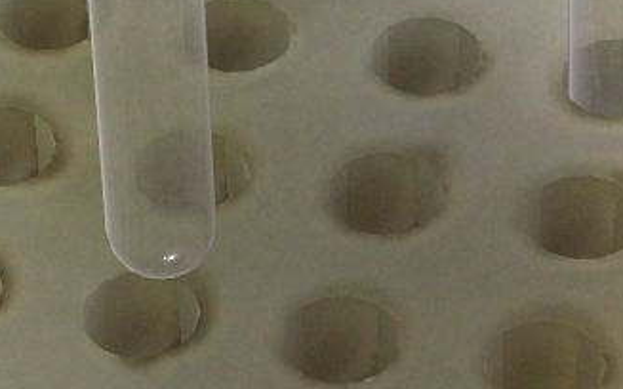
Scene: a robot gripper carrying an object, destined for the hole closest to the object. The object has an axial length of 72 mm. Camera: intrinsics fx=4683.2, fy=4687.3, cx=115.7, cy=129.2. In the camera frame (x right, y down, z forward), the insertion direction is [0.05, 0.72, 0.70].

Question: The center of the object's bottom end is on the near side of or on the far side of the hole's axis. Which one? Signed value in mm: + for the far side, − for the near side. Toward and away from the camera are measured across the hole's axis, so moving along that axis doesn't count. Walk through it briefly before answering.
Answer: Lower end at (163, 264), hole at (140, 314)
Gap along the axis ≈ 3.0 mm
Pushed straight in, it lands at (164, 284)
Its miss has a component of 28.9 px to the far side
Scale that way ≈ 6.99 px/mm
Offset = 28.9 / 6.99 = 4.1 mm
=> +4.1
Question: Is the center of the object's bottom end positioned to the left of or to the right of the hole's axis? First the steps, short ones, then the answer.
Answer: Lower end at (163, 264), hole at (140, 314)
Gap along the axis ≈ 3.0 mm
Pushed straight in, it lands at (164, 284)
Its miss has a component of 25.9 px right
Scale that way ≈ 9.66 px/mm
Offset = 25.9 / 9.66 = 2.7 mm
=> Right
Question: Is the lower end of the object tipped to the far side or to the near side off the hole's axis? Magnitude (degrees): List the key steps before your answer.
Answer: If it were straight, the object would be seen about 44° from end-on
It's seen about 46° from end-on
Its tail end leans 46 - 44 = 2° to the far side, so its lower end points to the near side
=> 2° to the near side
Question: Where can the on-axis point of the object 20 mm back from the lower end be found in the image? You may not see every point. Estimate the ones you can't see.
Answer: (154, 121)
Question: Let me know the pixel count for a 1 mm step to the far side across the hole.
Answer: 7.0
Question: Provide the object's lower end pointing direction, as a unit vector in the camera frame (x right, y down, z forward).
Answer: [0.05, 0.74, 0.67]
